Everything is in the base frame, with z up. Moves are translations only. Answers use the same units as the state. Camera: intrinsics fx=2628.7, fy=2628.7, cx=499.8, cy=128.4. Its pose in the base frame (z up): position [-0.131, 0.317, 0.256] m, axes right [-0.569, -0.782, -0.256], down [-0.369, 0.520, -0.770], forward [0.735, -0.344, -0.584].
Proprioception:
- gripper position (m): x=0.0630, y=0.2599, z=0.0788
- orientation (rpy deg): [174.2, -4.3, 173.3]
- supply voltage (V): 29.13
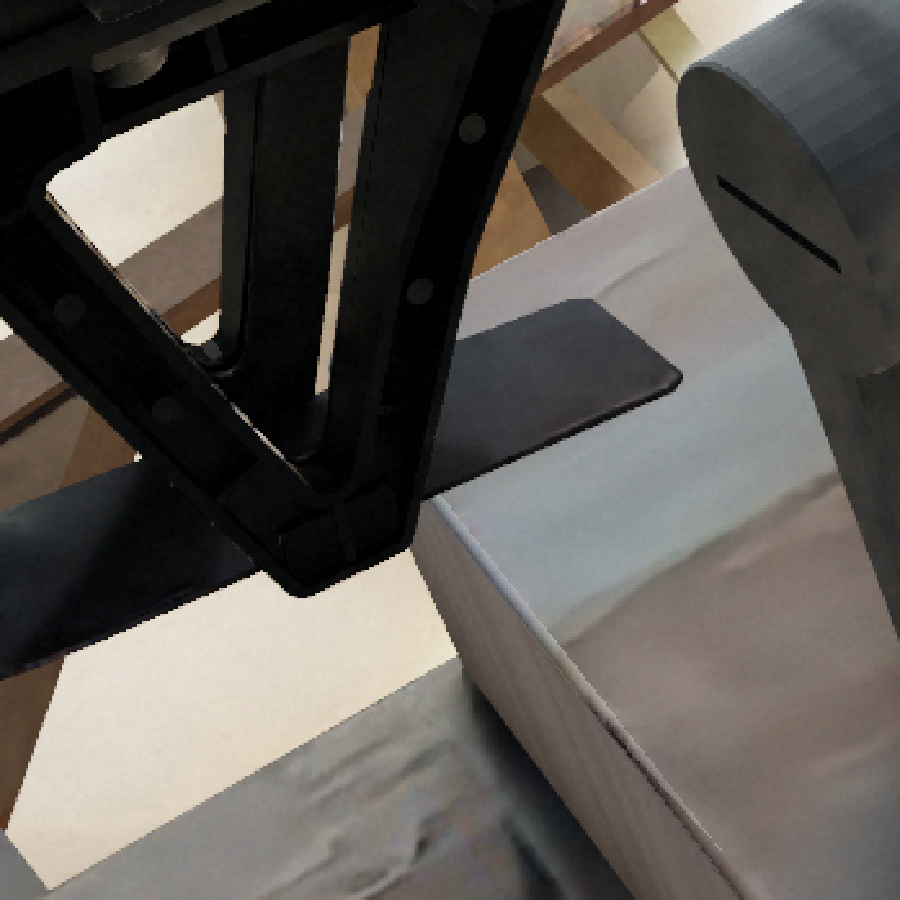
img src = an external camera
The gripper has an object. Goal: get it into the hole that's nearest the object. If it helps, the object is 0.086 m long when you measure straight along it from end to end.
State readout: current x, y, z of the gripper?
x=0.0630, y=0.2599, z=0.0788
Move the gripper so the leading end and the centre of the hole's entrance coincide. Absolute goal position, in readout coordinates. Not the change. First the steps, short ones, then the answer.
Now at x=0.0630, y=0.2599, z=0.0788
Move by x=-0.0018, y=-0.0192, z=0.0036
x: 0.0630 - 0.0018 = 0.0612
y: 0.2599 - 0.0192 = 0.2407
z: 0.0788 + 0.0036 = 0.0824
Answer: x=0.0612, y=0.2407, z=0.0824
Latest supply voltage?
29.13 V
